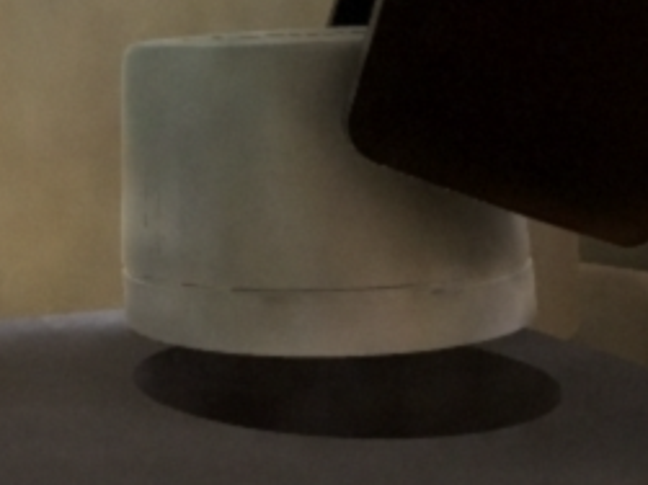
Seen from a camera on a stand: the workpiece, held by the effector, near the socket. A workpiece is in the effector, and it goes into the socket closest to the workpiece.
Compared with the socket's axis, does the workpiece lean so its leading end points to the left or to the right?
Right
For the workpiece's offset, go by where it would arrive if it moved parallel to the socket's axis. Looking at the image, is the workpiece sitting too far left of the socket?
Yes
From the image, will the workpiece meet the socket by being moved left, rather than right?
No
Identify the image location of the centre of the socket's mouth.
[343, 378]
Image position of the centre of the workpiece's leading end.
[327, 311]
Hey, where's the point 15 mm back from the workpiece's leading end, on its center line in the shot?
[314, 119]
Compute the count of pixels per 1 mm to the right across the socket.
13.1
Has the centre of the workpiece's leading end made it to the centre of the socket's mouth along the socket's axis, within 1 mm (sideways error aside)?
No
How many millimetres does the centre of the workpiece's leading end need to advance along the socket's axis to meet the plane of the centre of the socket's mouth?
5.2 mm
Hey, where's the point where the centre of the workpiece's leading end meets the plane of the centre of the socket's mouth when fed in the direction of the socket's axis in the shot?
[328, 378]
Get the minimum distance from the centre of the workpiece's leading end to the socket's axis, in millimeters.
1.1
